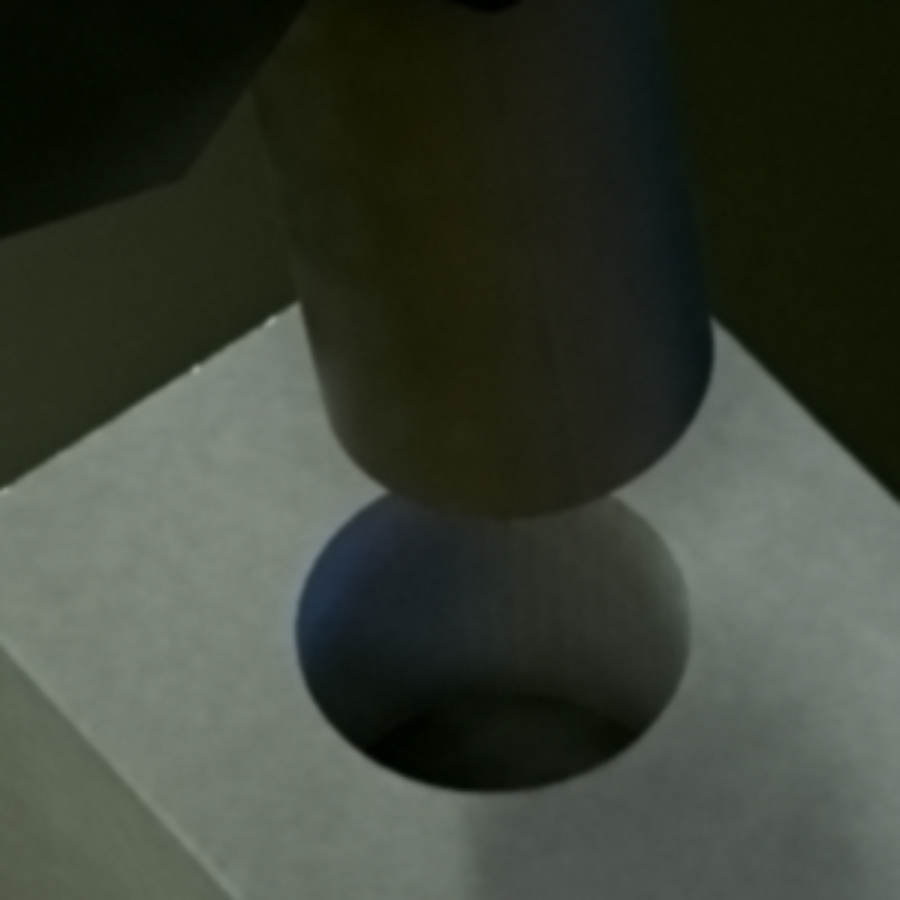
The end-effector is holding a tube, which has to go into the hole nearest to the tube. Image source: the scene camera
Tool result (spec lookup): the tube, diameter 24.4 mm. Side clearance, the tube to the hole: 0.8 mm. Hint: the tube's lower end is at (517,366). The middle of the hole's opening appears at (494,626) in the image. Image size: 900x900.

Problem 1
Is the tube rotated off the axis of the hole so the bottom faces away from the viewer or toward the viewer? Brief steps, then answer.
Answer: If it were straight, the tube would be seen about 36° from end-on
It's seen about 41° from end-on
Its top leans 41 - 36 = 5° away from the viewer, so its bottom points toward the viewer
=> toward
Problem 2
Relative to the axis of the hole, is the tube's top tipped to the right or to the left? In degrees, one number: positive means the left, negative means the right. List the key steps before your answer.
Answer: Bottom at (517,366)
20 mm back along its center line: (475,150)
If it were straight, that would be at (507,165)
The difference has a component of 30.9 px to the left
At about 16.87 px/mm, that's 30.9 / 16.87 = 1.8 mm
Its top leans asin(1.8 / 20) = 5° that way, so its bottom points to the right
=> 5
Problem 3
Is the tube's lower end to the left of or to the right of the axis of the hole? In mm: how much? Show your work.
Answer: Bottom at (517,366), hole at (494,626)
Gap along the axis ≈ 30.4 mm
Pushed straight in, it lands at (532,643)
Its miss has a component of 37.6 px to the right
Scale that way ≈ 15.33 px/mm
Offset = 37.6 / 15.33 = 2.5 mm
=> right, 2.5 mm
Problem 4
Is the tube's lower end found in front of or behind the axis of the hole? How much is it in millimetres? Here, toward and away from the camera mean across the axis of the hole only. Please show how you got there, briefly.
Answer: Bottom at (517,366), hole at (494,626)
Gap along the axis ≈ 30.4 mm
Pushed straight in, it lands at (532,643)
Its miss has a component of 19.4 px toward the viewer
Scale that way ≈ 12.67 px/mm
Offset = 19.4 / 12.67 = 1.5 mm
=> in front, 1.5 mm
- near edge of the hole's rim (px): (503,792)
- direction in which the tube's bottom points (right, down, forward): [0.09, 0.58, 0.81]
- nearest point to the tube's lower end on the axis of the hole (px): (477,348)
